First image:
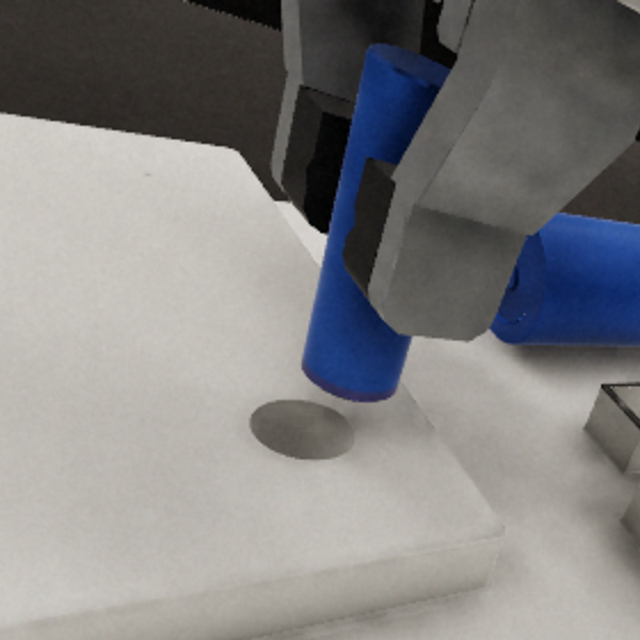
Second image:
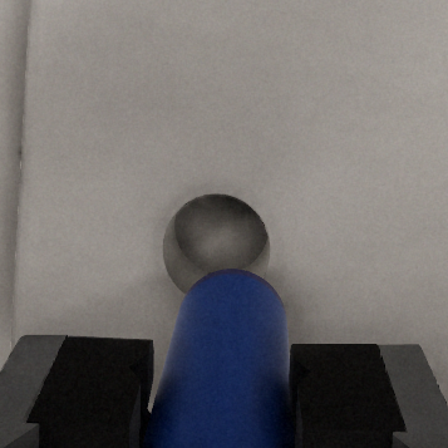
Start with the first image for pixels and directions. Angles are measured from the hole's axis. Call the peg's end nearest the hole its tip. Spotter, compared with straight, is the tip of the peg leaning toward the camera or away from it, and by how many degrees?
Toward the camera, 2°
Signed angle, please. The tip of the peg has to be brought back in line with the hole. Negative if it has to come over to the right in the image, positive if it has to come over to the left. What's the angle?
-3°
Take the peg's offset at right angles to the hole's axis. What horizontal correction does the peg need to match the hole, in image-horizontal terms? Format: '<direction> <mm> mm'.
left 6 mm
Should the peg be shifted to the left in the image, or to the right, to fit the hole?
It should be shifted to the left.
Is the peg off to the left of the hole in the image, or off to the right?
It's off to the right.
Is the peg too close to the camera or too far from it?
Too far
